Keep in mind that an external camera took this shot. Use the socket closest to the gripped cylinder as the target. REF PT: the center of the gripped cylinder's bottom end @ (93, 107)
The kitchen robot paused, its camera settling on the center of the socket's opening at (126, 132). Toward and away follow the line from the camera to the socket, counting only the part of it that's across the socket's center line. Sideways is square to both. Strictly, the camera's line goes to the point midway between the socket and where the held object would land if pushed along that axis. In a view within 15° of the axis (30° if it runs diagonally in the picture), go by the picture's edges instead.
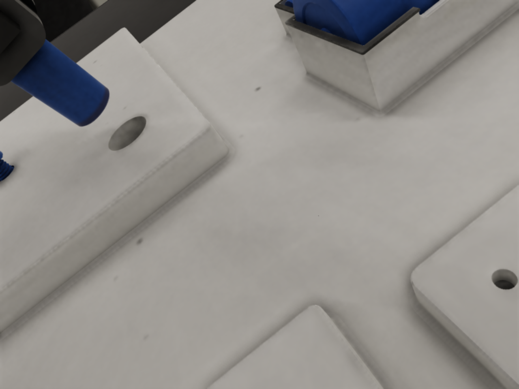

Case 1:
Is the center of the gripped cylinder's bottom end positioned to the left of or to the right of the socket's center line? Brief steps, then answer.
Leading end at (93, 107), socket at (126, 132)
Gap along the axis ≈ 14.1 mm
Pushed straight in, it lands at (122, 136)
Its miss has a component of 5.4 px to the left
Scale that way ≈ 2.77 px/mm
Offset = 5.4 / 2.77 = 1.9 mm
Final answer: left

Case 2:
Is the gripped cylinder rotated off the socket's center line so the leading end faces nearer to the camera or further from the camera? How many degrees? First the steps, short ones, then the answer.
If it were straight, the gripped cylinder would be seen about 71° from end-on
It's seen about 68° from end-on
Its back end leans 71 - 68 = 3° nearer to the camera, so its leading end points further from the camera
Final answer: 3° further

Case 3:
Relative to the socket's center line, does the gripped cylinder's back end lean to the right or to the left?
left
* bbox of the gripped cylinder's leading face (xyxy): [77, 88, 110, 127]
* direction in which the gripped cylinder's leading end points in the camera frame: [0.50, 0.43, 0.75]
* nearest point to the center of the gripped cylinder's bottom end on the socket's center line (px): (98, 103)
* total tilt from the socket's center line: 10°
